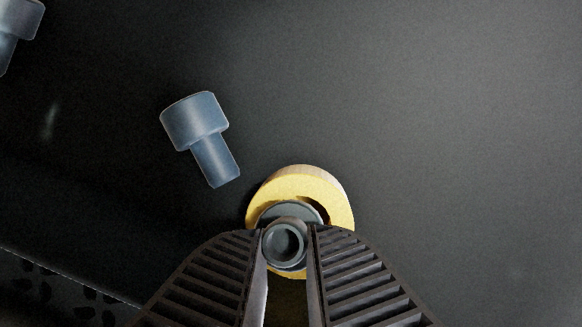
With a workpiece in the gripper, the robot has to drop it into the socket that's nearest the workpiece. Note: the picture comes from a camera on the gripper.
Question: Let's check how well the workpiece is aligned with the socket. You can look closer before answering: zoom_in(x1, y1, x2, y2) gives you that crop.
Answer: zoom_in(220, 170, 360, 310)
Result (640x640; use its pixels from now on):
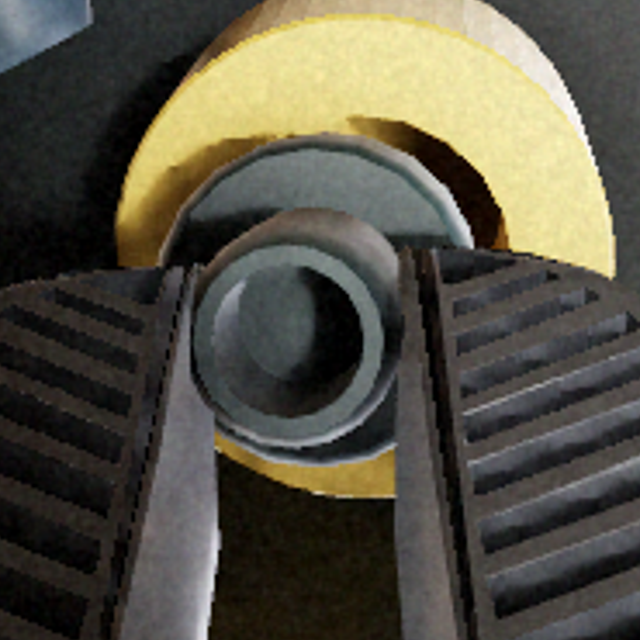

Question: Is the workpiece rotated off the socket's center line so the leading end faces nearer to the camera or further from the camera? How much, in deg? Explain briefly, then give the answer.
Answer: If it were straight, the workpiece would be seen about 18° from end-on
It's seen about 7° from end-on
Its rear end leans 18 - 7 = 11° nearer to the camera, so its leading end points further from the camera
Answer: further, 11°

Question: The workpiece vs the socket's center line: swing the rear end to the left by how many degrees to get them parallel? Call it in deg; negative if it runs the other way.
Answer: -3

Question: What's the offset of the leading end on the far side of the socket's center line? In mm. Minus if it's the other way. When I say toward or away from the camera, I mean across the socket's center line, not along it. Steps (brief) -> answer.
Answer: Leading end at [330, 279], socket at [361, 262]
Gap along the axis ≈ 3.6 mm
Pushed straight in, it lands at [333, 264]
Its miss has a component of 7.0 px further from the camera
Scale that way ≈ 13.69 px/mm
Offset = 7.0 / 13.69 = 0.5 mm
Answer: 0.5

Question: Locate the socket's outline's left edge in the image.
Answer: [213, 234]

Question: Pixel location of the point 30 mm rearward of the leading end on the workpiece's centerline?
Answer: [289, 338]

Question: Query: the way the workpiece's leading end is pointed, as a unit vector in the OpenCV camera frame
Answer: [0.07, 0.06, 1.00]

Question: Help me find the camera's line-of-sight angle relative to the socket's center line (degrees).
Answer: 17°

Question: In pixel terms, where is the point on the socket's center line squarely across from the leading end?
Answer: [358, 277]
